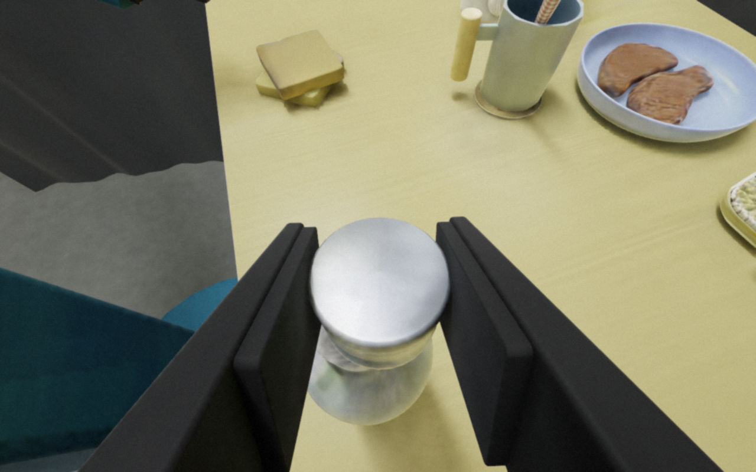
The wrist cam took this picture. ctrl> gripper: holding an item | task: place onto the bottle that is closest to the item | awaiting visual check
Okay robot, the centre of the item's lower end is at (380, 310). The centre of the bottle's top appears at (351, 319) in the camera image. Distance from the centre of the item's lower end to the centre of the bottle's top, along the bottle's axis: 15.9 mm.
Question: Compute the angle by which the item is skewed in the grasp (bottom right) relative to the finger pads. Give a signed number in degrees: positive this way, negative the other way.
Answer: 0

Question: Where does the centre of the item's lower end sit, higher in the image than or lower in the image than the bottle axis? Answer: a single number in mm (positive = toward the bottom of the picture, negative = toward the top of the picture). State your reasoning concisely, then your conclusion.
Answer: Bottom at (380, 310), bottle at (351, 319)
Gap along the axis ≈ 15.9 mm
Pushed straight on, it lands at (381, 323)
Its miss has a component of 4.3 px toward the bottom of the picture
Scale that way ≈ 3.31 px/mm
Offset = 4.3 / 3.31 = 1.3 mm
Answer: 1.3

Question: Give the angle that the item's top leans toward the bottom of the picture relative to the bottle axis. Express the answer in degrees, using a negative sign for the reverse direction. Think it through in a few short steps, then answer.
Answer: Bottom at (380, 310)
20 mm back along its center line: (379, 276)
If it were straight, that would be at (377, 286)
The difference has a component of 9.5 px toward the top of the picture
At about 4.71 px/mm, that's 9.5 / 4.71 = 2.0 mm
Its top leans asin(2.0 / 20) = 6° that way, so its bottom points toward the bottom of the picture
Answer: -6
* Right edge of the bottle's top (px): (395, 318)
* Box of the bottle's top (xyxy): [307, 277, 395, 366]
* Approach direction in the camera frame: [0.04, 0.46, 0.89]
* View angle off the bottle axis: 14°
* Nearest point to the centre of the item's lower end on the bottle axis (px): (344, 305)
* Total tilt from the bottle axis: 6°
